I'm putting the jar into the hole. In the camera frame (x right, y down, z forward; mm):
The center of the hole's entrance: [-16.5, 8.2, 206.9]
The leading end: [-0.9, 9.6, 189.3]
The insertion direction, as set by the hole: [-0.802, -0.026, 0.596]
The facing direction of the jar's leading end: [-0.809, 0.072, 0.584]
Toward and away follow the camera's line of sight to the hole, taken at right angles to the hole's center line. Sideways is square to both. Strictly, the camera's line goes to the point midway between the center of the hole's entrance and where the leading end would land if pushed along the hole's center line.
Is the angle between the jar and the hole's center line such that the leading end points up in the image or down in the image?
down
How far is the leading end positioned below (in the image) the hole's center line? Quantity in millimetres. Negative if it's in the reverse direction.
1.2
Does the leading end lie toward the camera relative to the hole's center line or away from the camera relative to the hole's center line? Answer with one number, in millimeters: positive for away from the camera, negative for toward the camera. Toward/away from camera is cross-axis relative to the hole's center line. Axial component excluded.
-4.6
